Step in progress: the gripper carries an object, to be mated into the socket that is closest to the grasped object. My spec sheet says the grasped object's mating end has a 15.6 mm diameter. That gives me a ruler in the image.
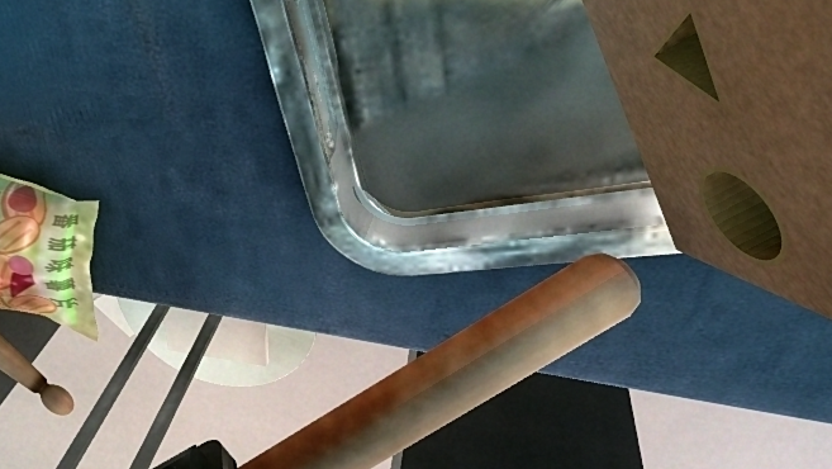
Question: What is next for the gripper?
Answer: Tilt the object's rear end 4° toward the top of the picture, pivoting on its leading end. Move the object 0.0022 m away from the viewer. Then slide it straight in.
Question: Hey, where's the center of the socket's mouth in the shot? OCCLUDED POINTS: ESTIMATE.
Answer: (740, 216)
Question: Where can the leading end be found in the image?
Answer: (626, 273)
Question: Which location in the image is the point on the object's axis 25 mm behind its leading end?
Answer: (523, 335)
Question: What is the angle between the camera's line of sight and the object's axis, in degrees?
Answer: 72
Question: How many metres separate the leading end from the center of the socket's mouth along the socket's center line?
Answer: 0.0257 m
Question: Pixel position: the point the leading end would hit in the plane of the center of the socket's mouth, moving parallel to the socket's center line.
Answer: (744, 212)
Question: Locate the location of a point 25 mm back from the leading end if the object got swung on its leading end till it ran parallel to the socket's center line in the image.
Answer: (518, 329)
